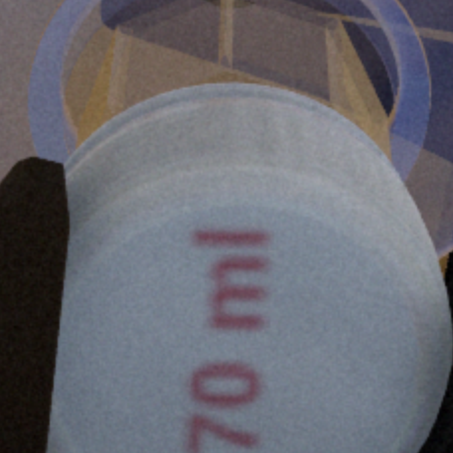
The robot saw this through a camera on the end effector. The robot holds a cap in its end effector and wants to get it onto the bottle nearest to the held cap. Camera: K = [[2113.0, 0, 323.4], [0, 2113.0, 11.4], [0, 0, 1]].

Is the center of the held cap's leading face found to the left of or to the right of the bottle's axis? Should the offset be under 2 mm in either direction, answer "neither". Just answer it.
neither
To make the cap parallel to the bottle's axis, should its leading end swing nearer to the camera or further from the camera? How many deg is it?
Nearer, 6°
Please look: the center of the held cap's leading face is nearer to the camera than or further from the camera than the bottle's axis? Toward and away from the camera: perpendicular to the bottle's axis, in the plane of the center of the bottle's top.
Further
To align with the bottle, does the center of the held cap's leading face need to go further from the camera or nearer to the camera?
Nearer
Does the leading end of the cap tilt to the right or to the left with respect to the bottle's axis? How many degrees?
Left, 3°
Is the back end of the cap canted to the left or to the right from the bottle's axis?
Right
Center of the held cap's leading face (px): (226,259)
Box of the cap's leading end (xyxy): [31, 79, 419, 428]
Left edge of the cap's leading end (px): (30,261)
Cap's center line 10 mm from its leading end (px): (231,317)
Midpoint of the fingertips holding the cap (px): (237,278)
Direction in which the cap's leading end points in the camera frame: [-0.08, -0.34, 0.94]
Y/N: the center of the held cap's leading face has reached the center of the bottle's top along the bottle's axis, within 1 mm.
No
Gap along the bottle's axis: 6.2 mm
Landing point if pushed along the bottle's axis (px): (227,220)
